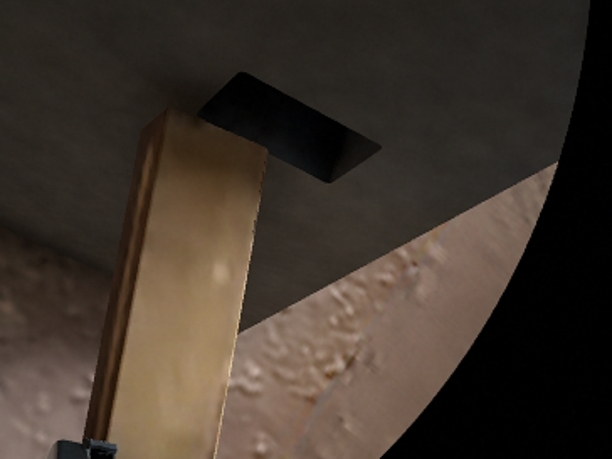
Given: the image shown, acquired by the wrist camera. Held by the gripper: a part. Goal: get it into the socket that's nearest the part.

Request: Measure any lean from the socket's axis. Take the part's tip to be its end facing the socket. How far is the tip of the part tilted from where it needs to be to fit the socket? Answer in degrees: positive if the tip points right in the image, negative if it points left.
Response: -9°
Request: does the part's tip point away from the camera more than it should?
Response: no
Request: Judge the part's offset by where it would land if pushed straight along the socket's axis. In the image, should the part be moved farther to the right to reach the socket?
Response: Yes
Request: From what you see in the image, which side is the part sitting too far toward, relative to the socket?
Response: The left
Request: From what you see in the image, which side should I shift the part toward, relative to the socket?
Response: The right
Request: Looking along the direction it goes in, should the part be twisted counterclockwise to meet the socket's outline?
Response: Yes.
